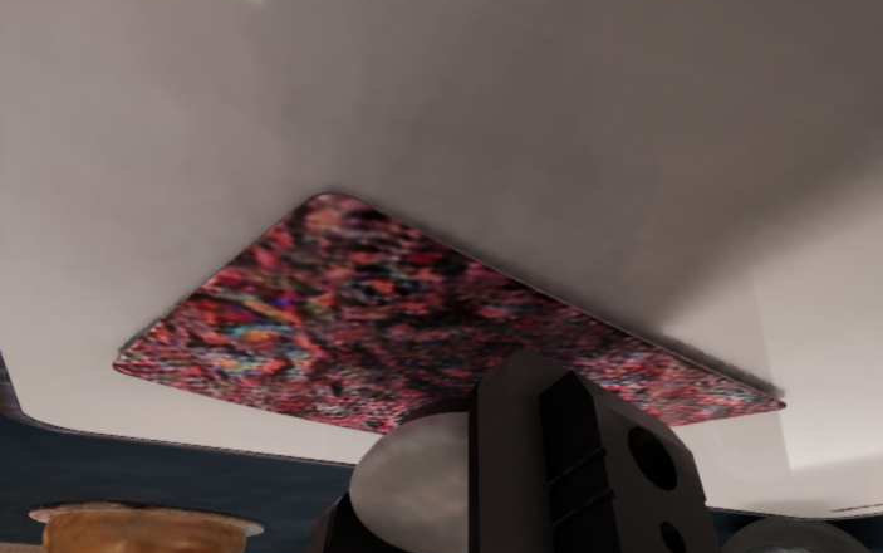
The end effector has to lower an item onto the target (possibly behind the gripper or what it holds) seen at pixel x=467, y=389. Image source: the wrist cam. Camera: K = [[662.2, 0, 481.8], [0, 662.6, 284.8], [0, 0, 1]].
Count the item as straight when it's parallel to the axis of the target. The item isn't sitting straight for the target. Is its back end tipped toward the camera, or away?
Toward
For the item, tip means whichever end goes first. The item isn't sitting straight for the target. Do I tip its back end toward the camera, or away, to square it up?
Away
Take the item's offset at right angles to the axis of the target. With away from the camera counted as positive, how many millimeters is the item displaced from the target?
-3.9 mm
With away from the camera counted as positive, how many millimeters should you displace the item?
3.9 mm
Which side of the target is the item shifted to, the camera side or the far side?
The camera side, 3.9 mm.
